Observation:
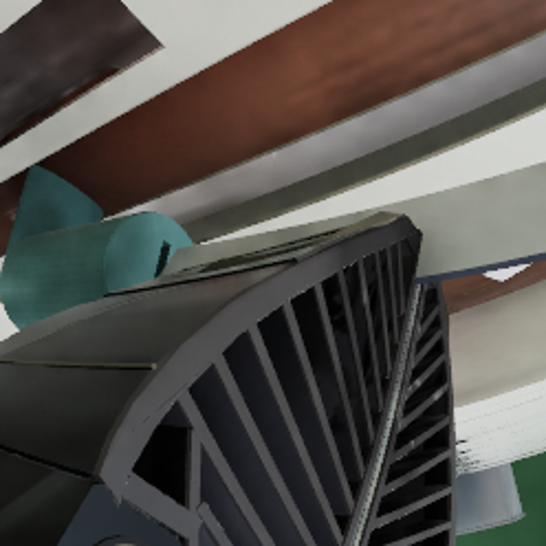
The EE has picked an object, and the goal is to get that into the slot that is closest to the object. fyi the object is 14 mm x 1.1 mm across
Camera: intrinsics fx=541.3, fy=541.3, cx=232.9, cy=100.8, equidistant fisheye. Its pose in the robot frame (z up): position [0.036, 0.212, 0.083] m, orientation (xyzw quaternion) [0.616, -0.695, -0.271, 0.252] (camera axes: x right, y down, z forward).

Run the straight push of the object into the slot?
Not yet. Swing the object's rear end 6.8° to the far side, pivoting on its leading end. Roll it 21.3° counterclockwise, as seen from its rear end. Move the object 5.0 mm to the far side. Then slide it straight in.

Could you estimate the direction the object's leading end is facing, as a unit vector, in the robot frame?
[-0.57, 0.78, -0.25]

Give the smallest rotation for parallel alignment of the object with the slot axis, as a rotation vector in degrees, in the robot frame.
[3, 0, -6]

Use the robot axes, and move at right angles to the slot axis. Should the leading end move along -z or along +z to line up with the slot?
-z

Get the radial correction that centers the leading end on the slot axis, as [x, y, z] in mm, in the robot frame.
[-3.6, -2.6, -2.4]

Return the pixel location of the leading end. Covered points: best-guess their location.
(159, 279)

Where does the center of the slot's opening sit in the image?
(158, 278)

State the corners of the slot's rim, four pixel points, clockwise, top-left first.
(163, 239), (170, 244), (153, 318), (145, 314)

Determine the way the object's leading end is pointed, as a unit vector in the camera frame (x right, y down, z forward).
[-0.72, 0.31, 0.63]

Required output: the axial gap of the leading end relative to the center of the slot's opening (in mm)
5.1

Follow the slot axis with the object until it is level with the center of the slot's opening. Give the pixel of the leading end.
(138, 281)

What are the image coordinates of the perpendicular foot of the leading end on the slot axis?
(178, 276)
